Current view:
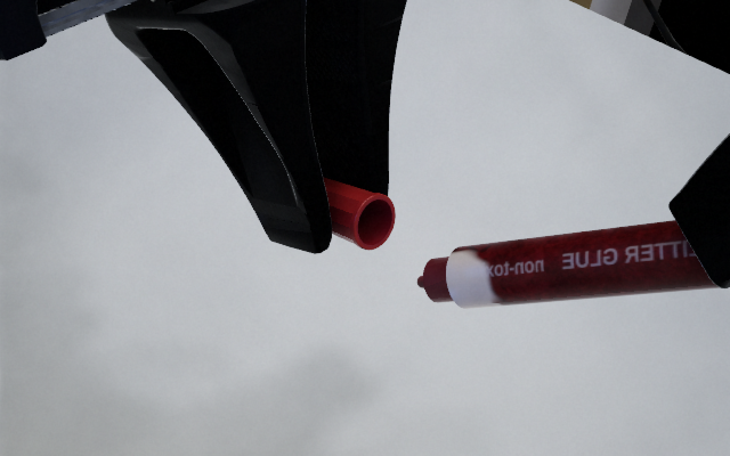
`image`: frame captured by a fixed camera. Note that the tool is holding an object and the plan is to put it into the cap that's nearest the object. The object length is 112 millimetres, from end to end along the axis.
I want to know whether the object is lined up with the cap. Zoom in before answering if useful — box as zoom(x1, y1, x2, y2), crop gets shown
zoom(280, 80, 620, 420)
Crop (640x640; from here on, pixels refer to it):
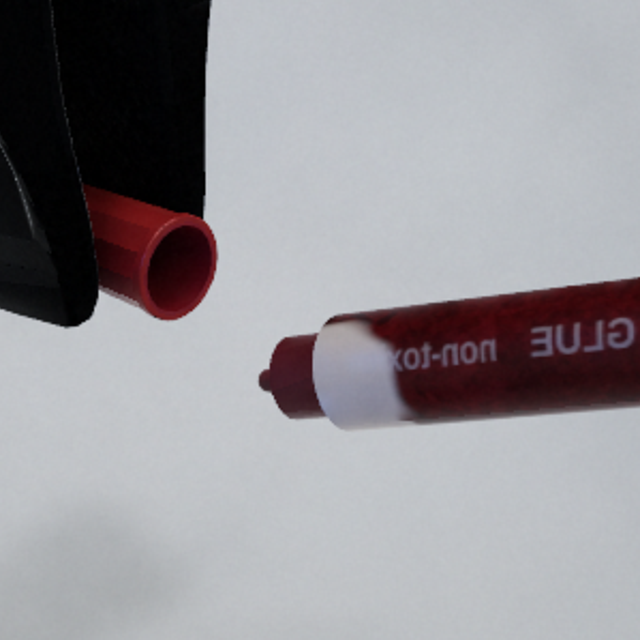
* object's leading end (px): [260, 381]
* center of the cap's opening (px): [179, 268]
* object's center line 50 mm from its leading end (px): [616, 344]
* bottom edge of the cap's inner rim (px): [163, 310]
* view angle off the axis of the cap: 47 degrees
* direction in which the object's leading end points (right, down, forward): [-0.77, 0.11, 0.62]
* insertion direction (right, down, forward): [-0.68, -0.26, 0.68]
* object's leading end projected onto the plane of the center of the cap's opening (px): [150, 336]
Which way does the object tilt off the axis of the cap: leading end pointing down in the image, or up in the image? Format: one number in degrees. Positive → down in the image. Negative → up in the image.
22
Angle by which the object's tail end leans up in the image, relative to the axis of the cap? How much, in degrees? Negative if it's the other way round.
22
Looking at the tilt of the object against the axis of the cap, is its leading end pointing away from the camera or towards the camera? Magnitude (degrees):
0 degrees
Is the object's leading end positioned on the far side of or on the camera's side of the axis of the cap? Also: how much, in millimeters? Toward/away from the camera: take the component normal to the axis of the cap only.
camera's side, 1 mm
